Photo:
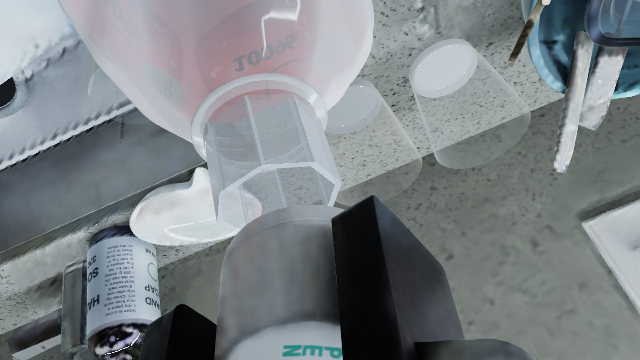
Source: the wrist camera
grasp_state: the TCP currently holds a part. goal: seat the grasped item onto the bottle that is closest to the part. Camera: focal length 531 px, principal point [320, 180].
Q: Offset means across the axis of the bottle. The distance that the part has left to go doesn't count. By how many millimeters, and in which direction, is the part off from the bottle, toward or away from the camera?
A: 4 mm toward the camera
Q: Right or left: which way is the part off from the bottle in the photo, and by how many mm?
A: Right, 3 mm
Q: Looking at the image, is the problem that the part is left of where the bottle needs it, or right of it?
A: It's right of it.
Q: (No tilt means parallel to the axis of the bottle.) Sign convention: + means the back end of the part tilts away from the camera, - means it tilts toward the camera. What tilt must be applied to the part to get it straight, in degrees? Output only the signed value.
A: +20
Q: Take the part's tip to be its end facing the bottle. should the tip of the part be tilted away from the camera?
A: no
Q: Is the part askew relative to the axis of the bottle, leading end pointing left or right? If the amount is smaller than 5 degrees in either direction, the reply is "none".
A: Right
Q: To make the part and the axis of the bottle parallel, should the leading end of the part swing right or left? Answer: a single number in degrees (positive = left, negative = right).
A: 11
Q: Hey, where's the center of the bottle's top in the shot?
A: [279, 202]
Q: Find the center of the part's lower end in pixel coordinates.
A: [311, 273]
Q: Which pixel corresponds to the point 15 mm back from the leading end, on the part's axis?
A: [311, 339]
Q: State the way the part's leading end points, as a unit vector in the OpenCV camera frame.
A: [-0.01, -0.57, 0.82]
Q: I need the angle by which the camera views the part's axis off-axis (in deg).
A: 45 degrees
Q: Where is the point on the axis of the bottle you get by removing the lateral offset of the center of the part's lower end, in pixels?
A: [300, 287]
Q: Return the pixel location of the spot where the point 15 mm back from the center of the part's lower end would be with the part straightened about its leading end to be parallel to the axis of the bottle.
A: [332, 351]
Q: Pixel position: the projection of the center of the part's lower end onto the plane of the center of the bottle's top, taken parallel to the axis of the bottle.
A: [288, 188]
